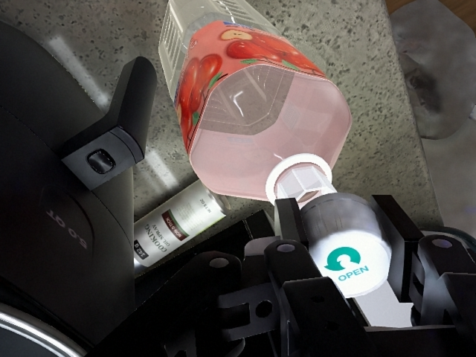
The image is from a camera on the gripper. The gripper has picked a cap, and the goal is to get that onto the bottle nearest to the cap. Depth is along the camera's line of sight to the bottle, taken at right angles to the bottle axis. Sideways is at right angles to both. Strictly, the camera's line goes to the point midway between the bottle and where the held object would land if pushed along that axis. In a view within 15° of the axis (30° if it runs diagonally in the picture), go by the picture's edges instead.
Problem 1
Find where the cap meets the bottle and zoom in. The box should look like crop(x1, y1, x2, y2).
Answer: crop(220, 50, 420, 250)
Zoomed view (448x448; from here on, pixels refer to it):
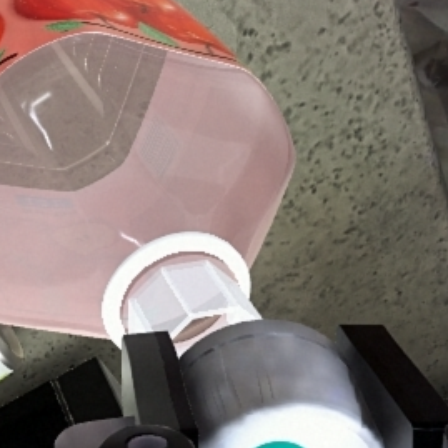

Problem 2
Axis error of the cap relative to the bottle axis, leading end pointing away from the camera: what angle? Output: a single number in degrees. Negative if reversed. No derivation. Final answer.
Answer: 9.4

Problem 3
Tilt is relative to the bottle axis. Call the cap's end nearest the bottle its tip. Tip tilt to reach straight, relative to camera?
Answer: 9.4° toward the camera.

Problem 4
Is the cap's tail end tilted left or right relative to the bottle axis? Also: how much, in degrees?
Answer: left, 10.8 degrees

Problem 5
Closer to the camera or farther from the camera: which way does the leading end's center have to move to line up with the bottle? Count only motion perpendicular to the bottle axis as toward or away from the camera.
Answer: farther
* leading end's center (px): (257, 399)
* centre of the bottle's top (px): (211, 358)
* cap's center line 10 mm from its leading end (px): (268, 438)
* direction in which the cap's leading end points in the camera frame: [0.01, -0.51, 0.86]
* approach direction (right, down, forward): [-0.23, -0.53, 0.81]
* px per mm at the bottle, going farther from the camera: 3.7
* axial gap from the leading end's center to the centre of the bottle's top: 30 mm
